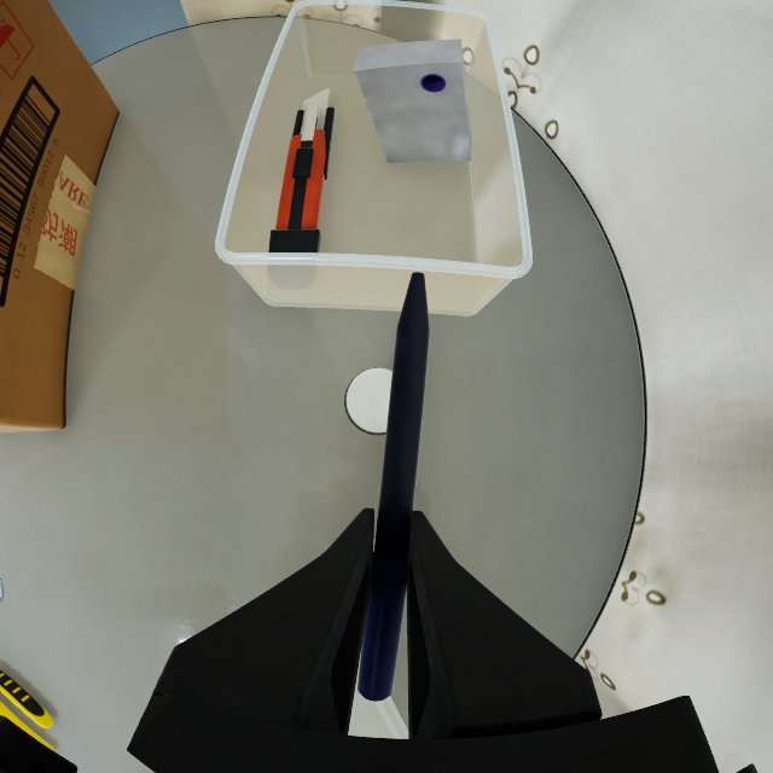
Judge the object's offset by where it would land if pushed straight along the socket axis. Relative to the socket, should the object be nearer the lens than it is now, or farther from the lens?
Nearer

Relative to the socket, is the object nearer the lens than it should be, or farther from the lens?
Farther
